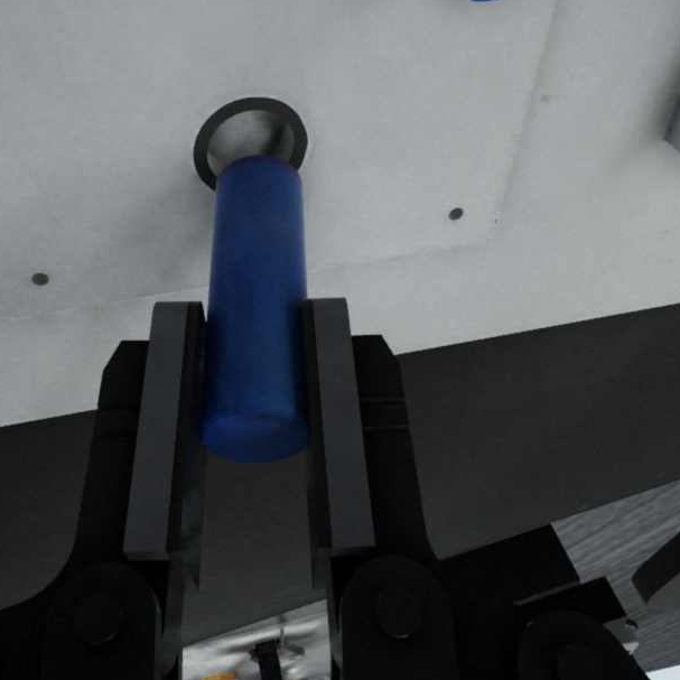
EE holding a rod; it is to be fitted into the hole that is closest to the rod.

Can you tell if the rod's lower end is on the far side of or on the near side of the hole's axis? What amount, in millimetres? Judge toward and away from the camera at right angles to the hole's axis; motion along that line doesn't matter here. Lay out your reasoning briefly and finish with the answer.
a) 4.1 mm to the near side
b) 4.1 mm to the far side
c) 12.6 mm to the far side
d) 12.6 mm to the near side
Leading end at (259, 186), hole at (251, 151)
Gap along the axis ≈ 5.6 mm
Pushed straight in, it lands at (253, 169)
Its miss has a component of 17.9 px to the far side
Scale that way ≈ 4.36 px/mm
Offset = 17.9 / 4.36 = 4.1 mm
Answer: b
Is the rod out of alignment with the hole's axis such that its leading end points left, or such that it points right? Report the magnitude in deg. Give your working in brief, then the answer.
Leading end at (259, 186)
50 mm back along its center line: (257, 429)
If it were straight, that would be at (331, 402)
The difference has a component of 80.6 px left
At about 7.26 px/mm, that's 80.6 / 7.26 = 11.1 mm
Its back end leans asin(11.1 / 50) = 13° that way, so its leading end points right
Answer: 13 degrees right
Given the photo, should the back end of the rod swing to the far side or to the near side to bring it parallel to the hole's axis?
near side
